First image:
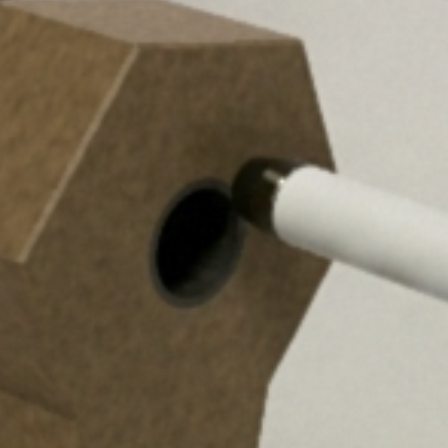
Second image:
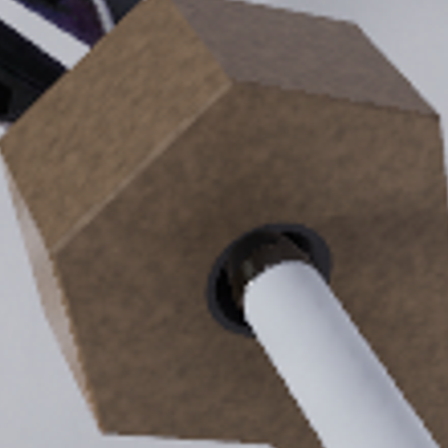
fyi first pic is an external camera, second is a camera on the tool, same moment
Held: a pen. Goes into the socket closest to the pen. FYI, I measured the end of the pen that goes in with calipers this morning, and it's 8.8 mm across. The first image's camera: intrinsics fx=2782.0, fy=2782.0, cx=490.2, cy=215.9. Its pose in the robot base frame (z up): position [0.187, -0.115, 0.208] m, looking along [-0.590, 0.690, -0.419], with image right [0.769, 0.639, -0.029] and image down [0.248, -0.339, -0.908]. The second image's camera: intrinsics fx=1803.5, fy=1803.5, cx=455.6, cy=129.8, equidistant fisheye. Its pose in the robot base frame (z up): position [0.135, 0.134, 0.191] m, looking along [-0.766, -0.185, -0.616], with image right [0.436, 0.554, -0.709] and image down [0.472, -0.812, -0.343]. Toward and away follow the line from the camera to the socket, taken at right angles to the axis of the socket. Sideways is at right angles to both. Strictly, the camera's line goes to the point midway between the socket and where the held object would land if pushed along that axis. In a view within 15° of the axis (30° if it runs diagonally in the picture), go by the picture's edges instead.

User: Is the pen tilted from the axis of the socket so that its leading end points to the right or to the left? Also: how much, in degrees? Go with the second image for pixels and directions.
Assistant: Right, 1°
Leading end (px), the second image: [252, 248]
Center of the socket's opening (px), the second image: [269, 280]
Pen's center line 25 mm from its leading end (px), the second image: [345, 391]
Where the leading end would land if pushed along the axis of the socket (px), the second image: [241, 232]
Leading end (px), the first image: [241, 183]
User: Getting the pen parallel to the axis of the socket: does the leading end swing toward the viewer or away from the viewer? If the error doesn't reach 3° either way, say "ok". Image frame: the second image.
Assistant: ok
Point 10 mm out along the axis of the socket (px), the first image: [264, 267]
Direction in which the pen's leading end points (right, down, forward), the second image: [-0.43, -0.49, 0.75]
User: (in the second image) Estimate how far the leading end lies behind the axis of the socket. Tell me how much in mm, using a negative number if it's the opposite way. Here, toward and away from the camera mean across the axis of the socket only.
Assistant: -7.8
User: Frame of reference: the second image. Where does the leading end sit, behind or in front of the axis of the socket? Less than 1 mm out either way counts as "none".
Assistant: In front
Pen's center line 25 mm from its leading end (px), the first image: [412, 245]
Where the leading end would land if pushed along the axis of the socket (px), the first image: [219, 175]
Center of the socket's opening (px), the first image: [198, 243]
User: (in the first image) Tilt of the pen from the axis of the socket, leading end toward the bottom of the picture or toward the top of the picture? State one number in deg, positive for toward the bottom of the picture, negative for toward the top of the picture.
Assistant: -1
